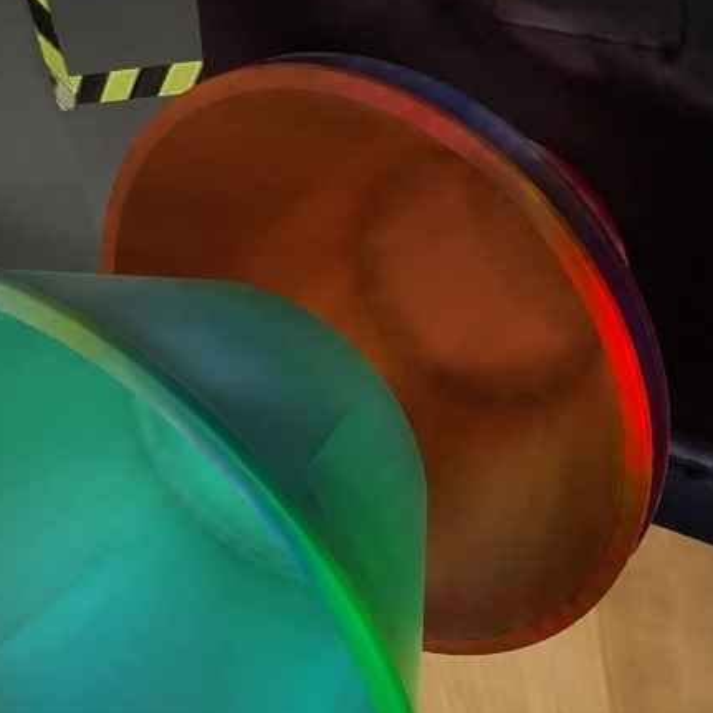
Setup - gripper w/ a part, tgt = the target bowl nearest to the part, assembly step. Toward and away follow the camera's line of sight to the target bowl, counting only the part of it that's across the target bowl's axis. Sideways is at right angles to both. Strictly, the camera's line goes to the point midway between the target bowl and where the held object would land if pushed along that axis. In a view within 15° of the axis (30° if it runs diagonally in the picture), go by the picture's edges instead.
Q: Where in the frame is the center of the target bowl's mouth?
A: (335, 386)
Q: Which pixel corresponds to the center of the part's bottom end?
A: (274, 435)
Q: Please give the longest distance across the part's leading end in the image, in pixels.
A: 350
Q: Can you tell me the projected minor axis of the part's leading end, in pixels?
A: 226
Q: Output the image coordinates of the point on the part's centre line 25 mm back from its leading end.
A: (188, 517)
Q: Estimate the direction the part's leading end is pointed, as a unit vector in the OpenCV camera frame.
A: [0.50, -0.46, 0.73]
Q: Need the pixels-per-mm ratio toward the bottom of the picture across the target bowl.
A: 5.4
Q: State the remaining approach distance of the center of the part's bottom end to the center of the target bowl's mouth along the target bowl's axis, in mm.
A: 14.2 mm
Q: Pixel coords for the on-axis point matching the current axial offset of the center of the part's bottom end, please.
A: (290, 424)
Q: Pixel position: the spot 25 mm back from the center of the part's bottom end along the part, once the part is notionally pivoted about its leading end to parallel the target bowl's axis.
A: (181, 510)
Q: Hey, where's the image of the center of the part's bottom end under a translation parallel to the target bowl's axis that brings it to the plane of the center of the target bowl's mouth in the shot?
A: (320, 398)
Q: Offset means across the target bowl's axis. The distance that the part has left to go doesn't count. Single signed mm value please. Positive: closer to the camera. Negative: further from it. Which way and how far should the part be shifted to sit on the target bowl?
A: 5.4
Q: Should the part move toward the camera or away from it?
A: toward
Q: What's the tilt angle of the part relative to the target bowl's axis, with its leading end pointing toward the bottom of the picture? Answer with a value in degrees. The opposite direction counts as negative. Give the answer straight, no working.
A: -3.5
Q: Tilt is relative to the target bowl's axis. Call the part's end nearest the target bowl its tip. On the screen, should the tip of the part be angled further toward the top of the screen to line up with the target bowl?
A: No
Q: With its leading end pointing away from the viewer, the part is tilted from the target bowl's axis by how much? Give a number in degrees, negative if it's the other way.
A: 0.8
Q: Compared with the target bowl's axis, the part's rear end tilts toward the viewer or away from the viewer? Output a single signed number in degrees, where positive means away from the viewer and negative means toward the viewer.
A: -0.8
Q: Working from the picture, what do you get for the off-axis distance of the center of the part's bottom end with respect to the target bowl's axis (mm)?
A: 5.4
